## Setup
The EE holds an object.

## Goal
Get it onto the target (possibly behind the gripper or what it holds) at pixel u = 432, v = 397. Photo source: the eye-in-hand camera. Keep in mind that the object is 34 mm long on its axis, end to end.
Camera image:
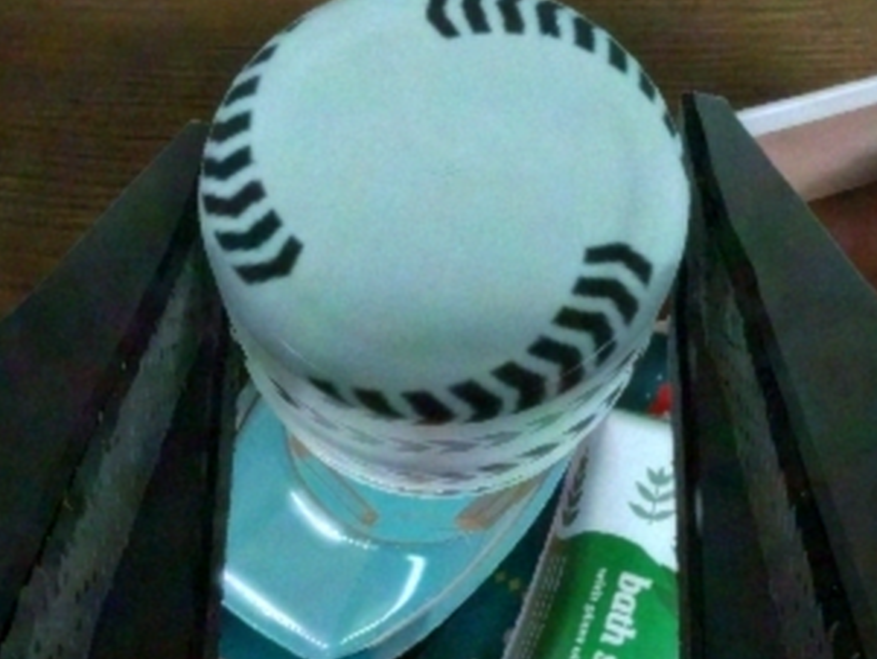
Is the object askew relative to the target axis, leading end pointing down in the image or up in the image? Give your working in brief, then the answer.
Leading end at (438, 319)
30 mm back along its center line: (443, 196)
If it were straight, that would be at (476, 242)
The difference has a component of 46.0 px up in the image
At about 14.79 px/mm, that's 46.0 / 14.79 = 3.1 mm
Its tail end leans asin(3.1 / 30) = 6° that way, so its leading end points down in the image
Answer: down
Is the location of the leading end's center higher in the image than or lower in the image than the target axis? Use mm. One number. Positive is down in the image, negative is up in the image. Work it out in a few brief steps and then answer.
Leading end at (438, 319), target at (432, 397)
Gap along the axis ≈ 5.9 mm
Pushed straight on, it lands at (433, 329)
Its miss has a component of 67.8 px up in the image
Scale that way ≈ 10.56 px/mm
Offset = 67.8 / 10.56 = 6.4 mm
Answer: -6.4
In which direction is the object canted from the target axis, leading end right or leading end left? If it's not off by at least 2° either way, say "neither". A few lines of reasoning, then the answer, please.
Leading end at (438, 319)
30 mm back along its center line: (443, 196)
If it were straight, that would be at (476, 242)
The difference has a component of 32.4 px left
At about 15.65 px/mm, that's 32.4 / 15.65 = 2.1 mm
Its tail end leans asin(2.1 / 30) = 4° that way, so its leading end points right
Answer: right
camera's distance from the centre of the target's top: 11.3 cm
